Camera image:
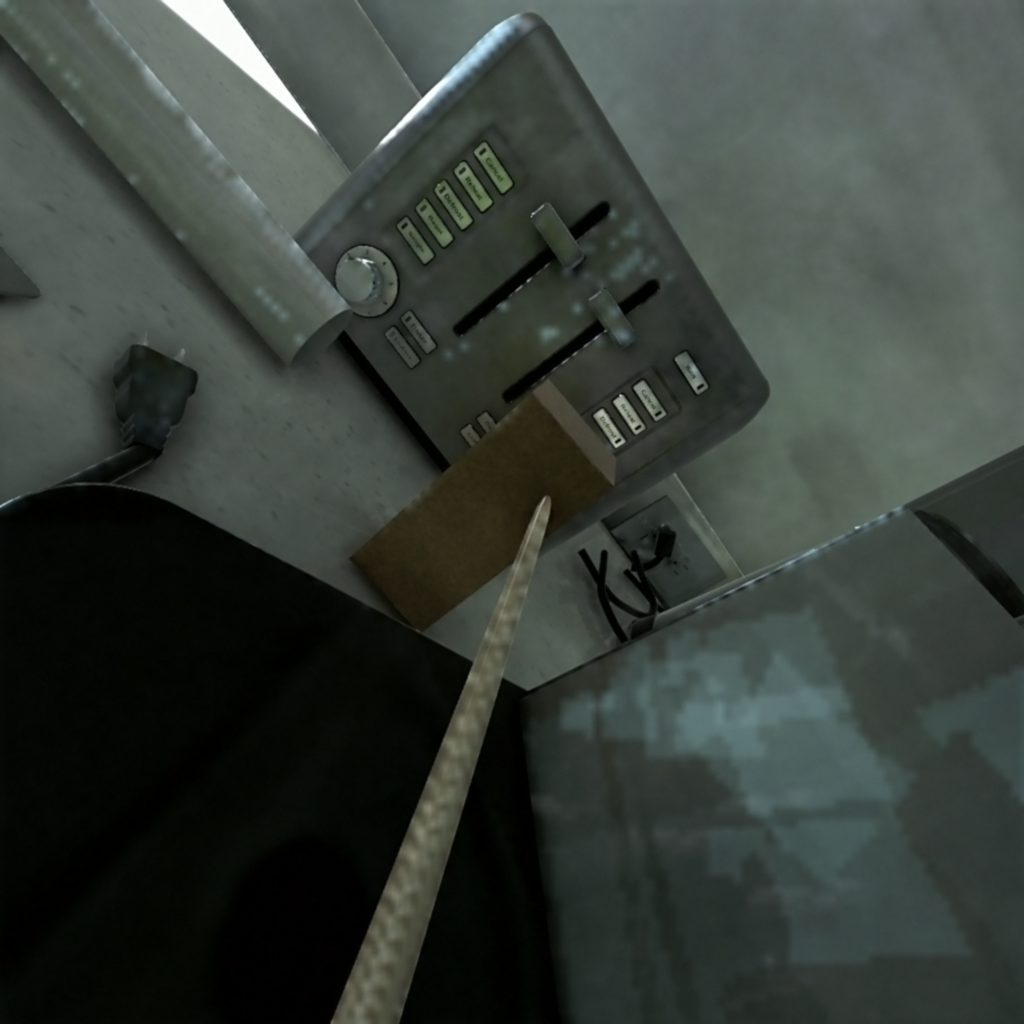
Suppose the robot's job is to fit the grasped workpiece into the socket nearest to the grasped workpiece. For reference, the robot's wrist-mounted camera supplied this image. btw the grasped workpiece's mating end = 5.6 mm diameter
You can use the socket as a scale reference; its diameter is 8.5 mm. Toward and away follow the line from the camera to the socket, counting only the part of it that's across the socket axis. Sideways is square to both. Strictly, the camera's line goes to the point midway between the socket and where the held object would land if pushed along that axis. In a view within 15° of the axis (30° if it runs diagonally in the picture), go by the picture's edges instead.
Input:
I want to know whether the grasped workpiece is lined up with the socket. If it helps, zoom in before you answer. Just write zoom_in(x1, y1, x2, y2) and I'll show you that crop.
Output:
zoom_in(490, 440, 600, 550)
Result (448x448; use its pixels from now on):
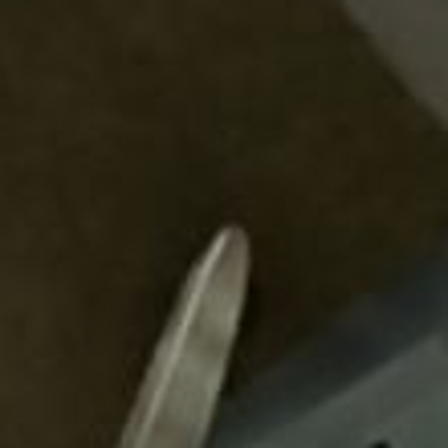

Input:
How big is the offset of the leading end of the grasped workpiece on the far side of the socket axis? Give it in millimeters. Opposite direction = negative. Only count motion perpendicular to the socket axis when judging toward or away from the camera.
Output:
-8.9

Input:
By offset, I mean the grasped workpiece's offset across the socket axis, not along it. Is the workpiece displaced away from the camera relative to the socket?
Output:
No

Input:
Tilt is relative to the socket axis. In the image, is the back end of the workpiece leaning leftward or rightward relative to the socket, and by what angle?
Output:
Rightward, 2°

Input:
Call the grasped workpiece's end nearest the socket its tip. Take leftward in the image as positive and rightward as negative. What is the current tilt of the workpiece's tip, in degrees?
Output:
2°

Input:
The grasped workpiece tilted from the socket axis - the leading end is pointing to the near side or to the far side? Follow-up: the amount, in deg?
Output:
0°

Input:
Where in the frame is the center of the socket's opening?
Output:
[220, 306]

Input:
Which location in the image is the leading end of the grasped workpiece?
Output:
[233, 237]

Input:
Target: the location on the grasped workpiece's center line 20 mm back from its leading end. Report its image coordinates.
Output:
[206, 314]

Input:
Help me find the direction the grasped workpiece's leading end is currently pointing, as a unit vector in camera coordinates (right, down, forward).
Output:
[0.17, -0.35, 0.92]

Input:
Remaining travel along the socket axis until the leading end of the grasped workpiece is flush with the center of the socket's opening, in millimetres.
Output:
4.9 mm

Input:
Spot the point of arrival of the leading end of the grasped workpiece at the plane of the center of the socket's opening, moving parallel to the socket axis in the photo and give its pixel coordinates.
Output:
[240, 221]

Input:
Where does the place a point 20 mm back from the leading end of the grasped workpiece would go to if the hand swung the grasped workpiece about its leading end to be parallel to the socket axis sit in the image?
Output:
[200, 311]

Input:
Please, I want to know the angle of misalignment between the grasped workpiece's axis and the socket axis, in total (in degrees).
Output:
2
